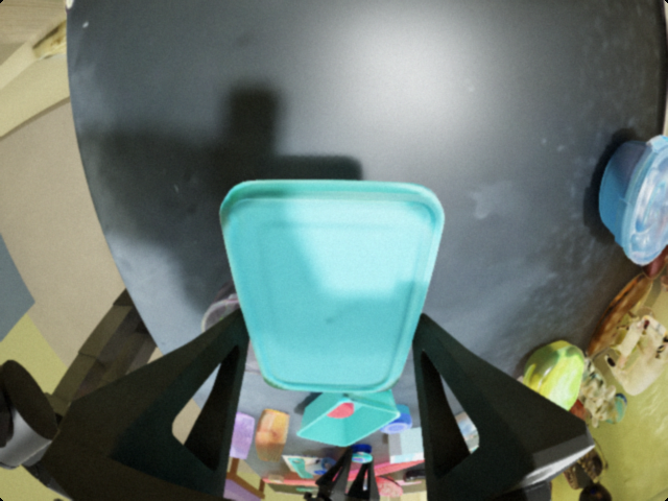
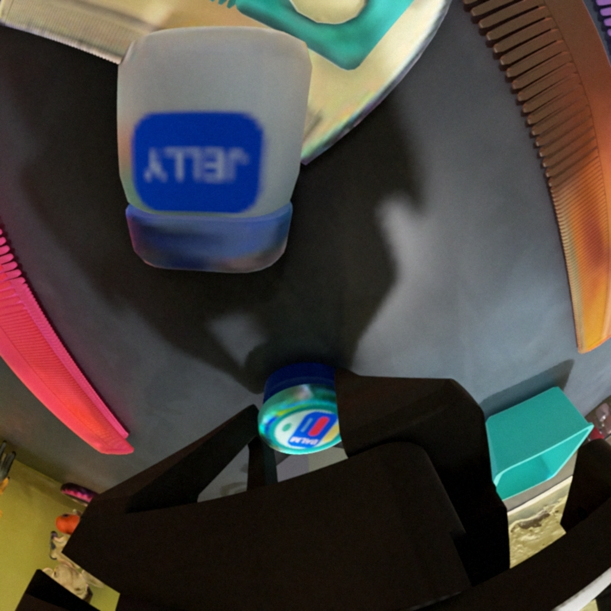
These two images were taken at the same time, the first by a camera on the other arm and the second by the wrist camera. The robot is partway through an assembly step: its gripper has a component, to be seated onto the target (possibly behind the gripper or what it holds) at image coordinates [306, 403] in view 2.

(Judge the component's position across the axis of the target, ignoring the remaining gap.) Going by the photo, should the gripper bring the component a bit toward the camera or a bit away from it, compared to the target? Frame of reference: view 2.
A bit away from the camera, 1.6 mm.

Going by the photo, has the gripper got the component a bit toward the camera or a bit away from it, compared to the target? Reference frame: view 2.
A bit toward the camera, 1.6 mm.

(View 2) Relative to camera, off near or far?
Near

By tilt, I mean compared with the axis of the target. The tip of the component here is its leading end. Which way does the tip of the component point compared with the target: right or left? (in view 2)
Left

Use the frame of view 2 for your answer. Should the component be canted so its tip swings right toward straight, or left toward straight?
Right

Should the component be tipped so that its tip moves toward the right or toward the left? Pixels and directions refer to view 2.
Its tip should move toward the right.

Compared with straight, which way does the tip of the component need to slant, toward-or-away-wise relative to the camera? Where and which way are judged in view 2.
Toward the camera
